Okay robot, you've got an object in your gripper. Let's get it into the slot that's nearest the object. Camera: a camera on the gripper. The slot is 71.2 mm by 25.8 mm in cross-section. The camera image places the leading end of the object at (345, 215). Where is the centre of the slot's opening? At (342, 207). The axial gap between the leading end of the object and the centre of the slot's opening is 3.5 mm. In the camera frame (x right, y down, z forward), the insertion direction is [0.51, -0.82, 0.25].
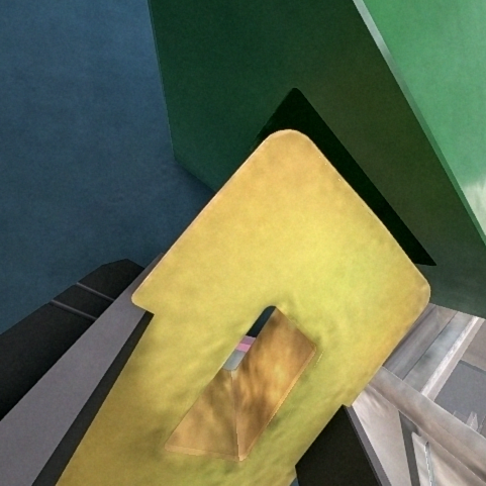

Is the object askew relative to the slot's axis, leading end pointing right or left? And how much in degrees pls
11.3° right

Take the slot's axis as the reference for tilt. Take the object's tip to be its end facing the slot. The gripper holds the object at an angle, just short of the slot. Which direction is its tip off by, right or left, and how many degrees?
Right, 11.3 degrees

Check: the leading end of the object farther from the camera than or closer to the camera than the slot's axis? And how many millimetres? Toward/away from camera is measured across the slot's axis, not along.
1 mm closer

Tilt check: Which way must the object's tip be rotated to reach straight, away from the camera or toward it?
The tip must be rotated 9.8° away from the camera.

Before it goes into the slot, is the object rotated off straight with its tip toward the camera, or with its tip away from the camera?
It's rotated with its tip toward the camera.

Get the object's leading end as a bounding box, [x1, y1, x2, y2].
[263, 121, 435, 282]

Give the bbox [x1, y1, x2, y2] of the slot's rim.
[247, 83, 438, 266]

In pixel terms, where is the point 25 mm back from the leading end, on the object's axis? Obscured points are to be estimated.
(297, 277)

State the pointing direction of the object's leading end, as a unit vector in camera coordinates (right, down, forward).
[0.62, -0.79, 0.02]

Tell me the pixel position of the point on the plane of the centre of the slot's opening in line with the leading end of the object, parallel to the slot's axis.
(349, 207)

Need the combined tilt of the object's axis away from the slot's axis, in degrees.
14.9
